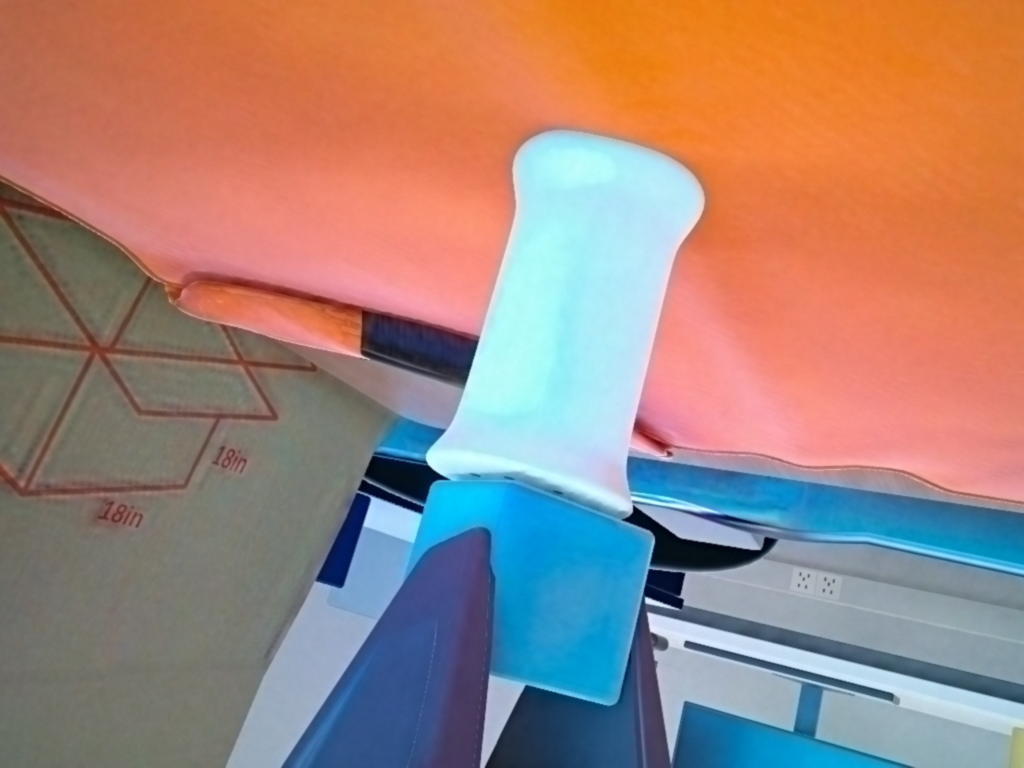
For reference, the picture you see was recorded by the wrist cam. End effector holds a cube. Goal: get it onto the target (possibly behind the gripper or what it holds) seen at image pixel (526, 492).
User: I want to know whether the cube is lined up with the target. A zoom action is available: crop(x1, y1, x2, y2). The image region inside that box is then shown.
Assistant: crop(270, 298, 740, 768)
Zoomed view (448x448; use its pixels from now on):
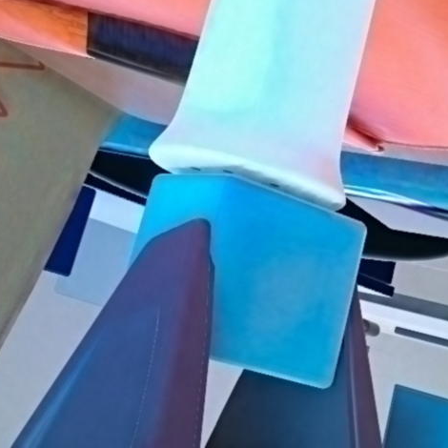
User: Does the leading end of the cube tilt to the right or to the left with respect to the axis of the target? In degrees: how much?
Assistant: 0°
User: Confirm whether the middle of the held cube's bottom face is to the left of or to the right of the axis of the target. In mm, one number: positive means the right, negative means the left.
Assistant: 2.4
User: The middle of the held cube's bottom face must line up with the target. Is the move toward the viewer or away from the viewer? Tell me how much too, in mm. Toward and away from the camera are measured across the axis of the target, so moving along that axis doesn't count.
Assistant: toward, 0.3 mm
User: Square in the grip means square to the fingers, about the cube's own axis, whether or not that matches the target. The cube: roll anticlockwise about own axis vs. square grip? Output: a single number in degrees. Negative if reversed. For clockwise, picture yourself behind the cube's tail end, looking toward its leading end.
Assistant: 5
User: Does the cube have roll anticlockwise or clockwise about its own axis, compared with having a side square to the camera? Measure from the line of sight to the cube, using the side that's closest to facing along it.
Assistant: clockwise
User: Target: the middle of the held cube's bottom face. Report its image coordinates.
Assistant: (258, 196)
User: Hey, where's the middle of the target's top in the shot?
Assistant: (244, 185)
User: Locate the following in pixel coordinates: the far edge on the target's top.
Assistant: (241, 198)
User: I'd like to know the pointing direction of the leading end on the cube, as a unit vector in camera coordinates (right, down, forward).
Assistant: [0.26, -0.93, 0.26]
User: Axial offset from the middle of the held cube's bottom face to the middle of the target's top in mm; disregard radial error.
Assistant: 1.1 mm
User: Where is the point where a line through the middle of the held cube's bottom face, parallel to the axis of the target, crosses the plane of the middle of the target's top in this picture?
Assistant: (260, 189)
